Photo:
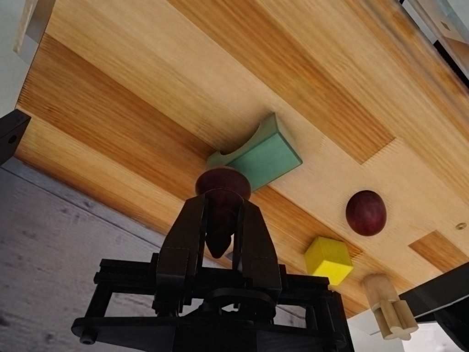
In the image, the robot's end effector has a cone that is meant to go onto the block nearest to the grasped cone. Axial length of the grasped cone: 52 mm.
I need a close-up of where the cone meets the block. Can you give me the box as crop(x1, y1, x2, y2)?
crop(100, 80, 360, 340)
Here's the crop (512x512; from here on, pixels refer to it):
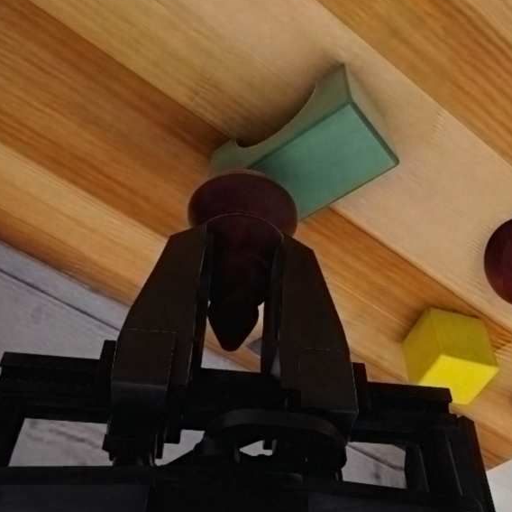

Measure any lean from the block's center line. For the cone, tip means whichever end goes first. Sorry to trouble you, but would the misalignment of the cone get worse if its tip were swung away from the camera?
No
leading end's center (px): (244, 203)
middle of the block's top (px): (299, 181)
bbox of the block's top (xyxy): [201, 98, 402, 249]
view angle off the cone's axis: 44°
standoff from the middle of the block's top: 12.5 mm
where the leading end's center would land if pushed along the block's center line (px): (246, 180)
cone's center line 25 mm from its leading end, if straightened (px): (238, 257)
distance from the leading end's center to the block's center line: 17.6 mm
